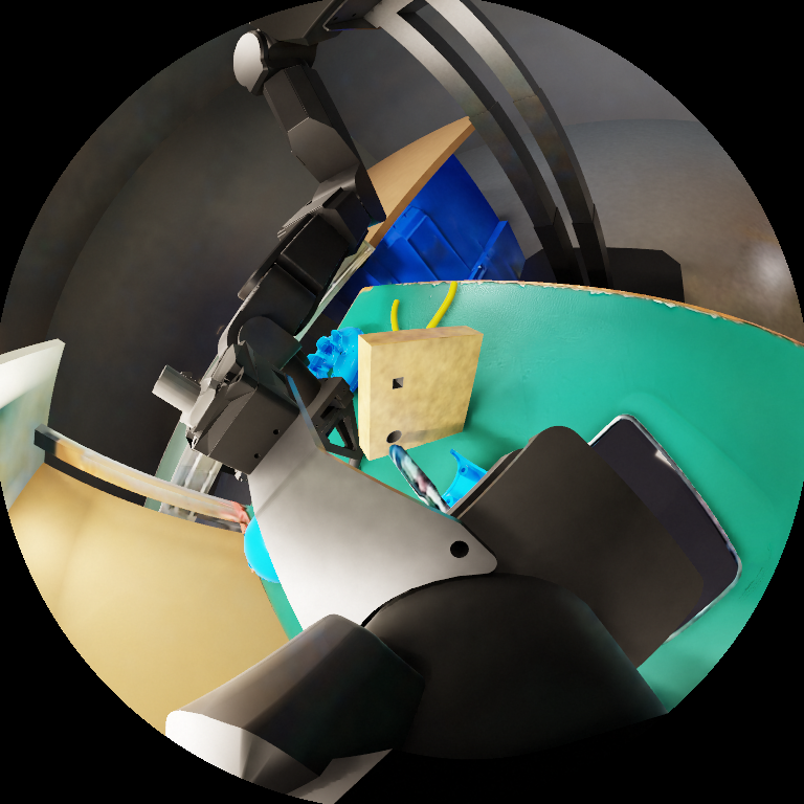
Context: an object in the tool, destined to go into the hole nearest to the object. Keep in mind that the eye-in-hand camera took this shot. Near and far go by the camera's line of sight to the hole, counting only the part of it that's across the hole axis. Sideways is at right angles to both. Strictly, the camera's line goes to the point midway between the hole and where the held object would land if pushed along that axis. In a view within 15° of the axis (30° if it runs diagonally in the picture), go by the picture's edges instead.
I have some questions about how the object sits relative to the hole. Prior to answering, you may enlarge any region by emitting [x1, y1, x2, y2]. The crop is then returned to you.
[330, 380, 440, 490]
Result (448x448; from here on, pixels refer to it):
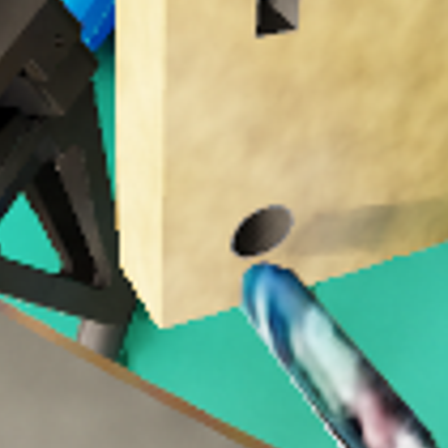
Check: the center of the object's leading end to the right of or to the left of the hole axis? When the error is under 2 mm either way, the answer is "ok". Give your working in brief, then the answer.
Leading end at (254, 273), hole at (261, 232)
Gap along the axis ≈ 10.7 mm
Pushed straight in, it lands at (230, 239)
Its miss has a component of 29.8 px to the left
Scale that way ≈ 5.11 px/mm
Offset = 29.8 / 5.11 = 5.8 mm
Answer: Left
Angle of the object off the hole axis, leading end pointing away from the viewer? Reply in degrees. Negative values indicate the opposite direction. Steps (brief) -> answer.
If it were straight, the object would be seen about 49° from end-on
It's seen about 49° from end-on
Its tail end leans 49 - 49 = 0°
Answer: 0
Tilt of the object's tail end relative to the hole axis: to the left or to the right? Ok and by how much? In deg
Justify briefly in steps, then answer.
Leading end at (254, 273)
30 mm back along its center line: (335, 376)
If it were straight, that would be at (333, 378)
The difference has a component of 2.8 px to the right
At about 5.85 px/mm, that's 2.8 / 5.85 = 0.5 mm
Its tail end leans asin(0.5 / 30) = 1° that way, so its leading end points to the left
Answer: Right, 1 degree
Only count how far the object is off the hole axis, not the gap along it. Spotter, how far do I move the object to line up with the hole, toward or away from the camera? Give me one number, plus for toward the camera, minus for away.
-3.7 mm
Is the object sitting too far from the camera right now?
No
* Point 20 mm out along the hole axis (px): (310, 294)
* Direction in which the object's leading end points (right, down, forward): [-0.48, -0.48, 0.73]
